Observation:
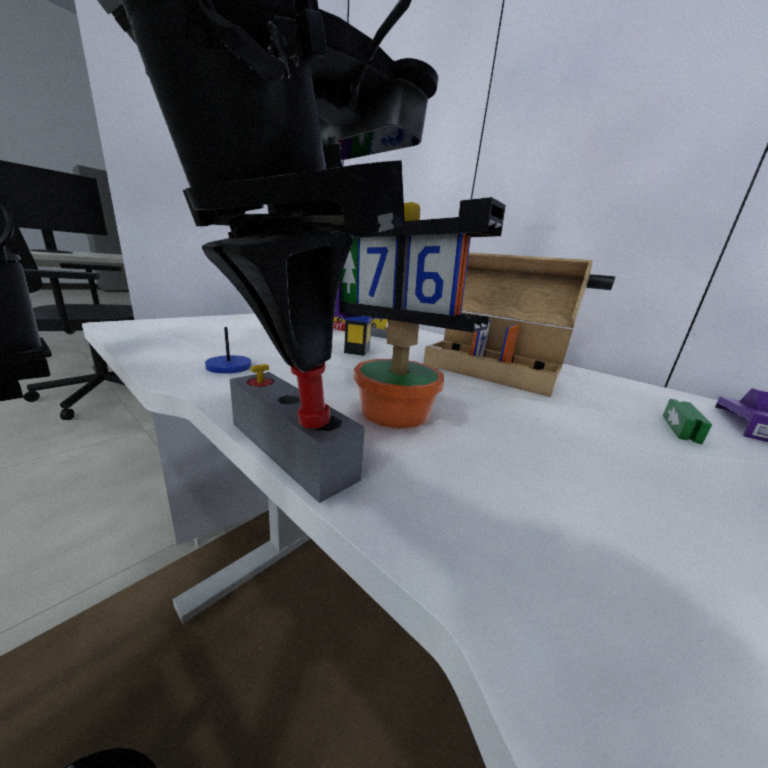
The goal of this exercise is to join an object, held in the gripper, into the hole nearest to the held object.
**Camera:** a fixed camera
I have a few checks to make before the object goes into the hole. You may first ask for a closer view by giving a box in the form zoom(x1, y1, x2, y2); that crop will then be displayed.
zoom(270, 350, 370, 450)
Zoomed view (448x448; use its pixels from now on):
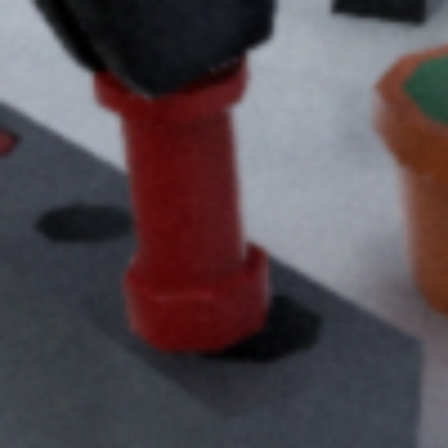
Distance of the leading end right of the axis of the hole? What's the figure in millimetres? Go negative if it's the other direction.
-6.6
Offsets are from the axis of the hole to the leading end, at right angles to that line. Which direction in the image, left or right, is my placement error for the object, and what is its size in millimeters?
Left, 6.6 mm
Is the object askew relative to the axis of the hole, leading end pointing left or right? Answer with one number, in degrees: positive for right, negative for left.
+6
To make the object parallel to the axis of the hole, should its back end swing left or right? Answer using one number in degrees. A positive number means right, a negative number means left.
+6
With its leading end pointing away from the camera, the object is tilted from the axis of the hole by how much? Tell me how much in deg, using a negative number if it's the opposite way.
+5
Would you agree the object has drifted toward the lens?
Yes
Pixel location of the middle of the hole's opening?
(247, 326)
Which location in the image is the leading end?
(202, 318)
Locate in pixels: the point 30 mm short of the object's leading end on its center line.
(179, 133)
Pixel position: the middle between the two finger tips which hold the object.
(180, 42)
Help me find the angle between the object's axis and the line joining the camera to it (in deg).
58°
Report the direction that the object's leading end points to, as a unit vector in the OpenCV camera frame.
[0.01, 0.89, 0.45]
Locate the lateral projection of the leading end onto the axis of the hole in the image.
(248, 305)
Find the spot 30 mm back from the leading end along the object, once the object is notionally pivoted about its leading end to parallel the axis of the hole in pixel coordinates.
(204, 124)
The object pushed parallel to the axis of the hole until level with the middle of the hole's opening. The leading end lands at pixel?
(202, 339)
